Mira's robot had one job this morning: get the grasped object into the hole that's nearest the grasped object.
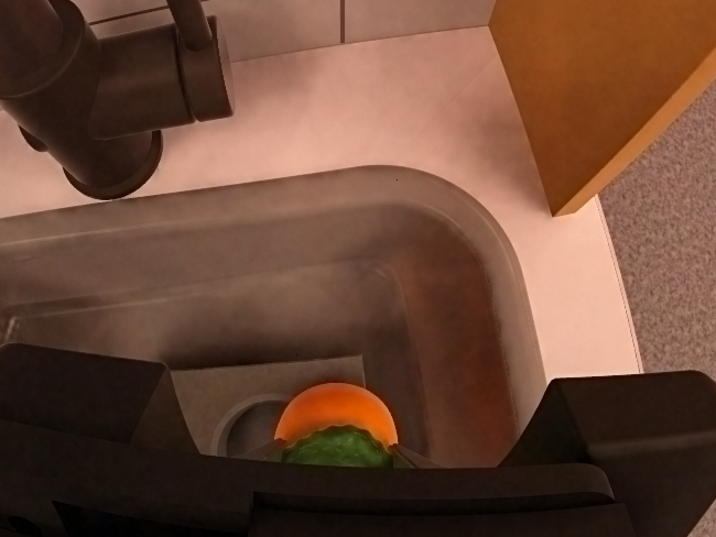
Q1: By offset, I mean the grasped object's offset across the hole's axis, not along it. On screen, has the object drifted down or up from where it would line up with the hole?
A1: Up
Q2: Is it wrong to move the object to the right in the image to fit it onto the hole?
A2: Yes
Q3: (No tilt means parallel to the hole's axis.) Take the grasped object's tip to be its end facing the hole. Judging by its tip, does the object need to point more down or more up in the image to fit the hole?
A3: down
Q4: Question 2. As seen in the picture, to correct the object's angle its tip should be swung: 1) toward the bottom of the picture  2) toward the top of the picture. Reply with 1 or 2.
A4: 1
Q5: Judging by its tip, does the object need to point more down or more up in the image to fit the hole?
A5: down
